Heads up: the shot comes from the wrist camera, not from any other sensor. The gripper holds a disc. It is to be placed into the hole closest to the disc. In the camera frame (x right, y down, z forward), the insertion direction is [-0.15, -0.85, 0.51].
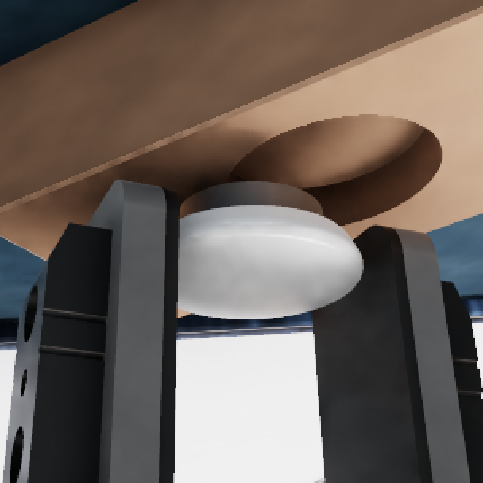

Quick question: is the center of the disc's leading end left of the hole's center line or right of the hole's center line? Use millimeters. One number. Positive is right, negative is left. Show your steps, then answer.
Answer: Leading end at (250, 216), hole at (333, 178)
Gap along the axis ≈ 4.1 mm
Pushed straight in, it lands at (245, 189)
Its miss has a component of 88.9 px left
Scale that way ≈ 7.42 px/mm
Offset = 88.9 / 7.42 = 12.0 mm
Answer: -12.0
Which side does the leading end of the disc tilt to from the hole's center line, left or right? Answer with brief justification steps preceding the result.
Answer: Leading end at (250, 216)
10 mm back along its center line: (251, 286)
If it were straight, that would be at (261, 285)
The difference has a component of 10.3 px left
At about 7.86 px/mm, that's 10.3 / 7.86 = 1.3 mm
Its tail end leans asin(1.3 / 10) = 7° that way, so its leading end points right
Answer: Right
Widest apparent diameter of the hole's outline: 221 px
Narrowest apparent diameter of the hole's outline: 107 px
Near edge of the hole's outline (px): (326, 119)
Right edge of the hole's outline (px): (442, 156)
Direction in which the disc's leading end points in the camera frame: [-0.02, -0.87, 0.50]
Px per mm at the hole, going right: 7.4
